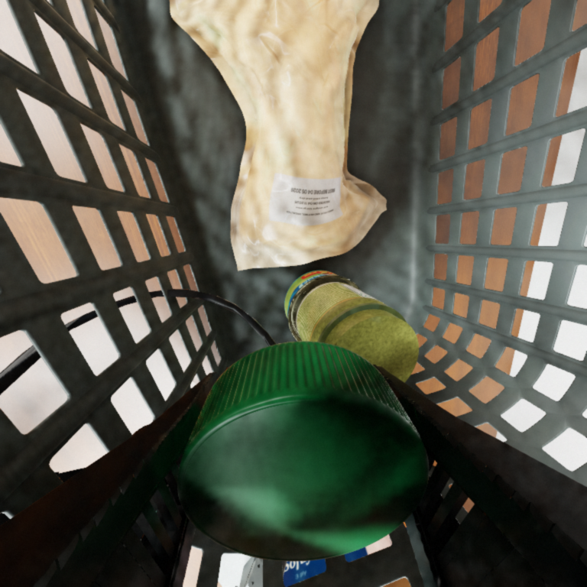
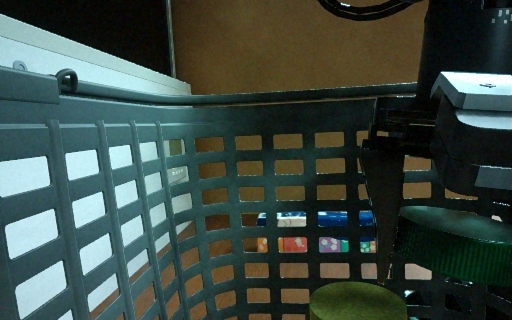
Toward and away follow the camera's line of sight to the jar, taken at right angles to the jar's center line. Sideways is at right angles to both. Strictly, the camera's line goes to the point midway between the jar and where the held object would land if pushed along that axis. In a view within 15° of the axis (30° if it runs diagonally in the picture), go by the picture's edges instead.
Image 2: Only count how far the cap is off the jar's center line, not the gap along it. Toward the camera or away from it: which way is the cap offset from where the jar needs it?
Toward

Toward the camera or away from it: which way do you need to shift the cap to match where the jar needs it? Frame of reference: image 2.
Away

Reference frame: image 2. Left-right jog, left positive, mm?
53 mm

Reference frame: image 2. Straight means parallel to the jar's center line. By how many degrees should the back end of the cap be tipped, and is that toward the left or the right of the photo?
8°, toward the left.

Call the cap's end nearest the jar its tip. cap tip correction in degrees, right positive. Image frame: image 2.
8
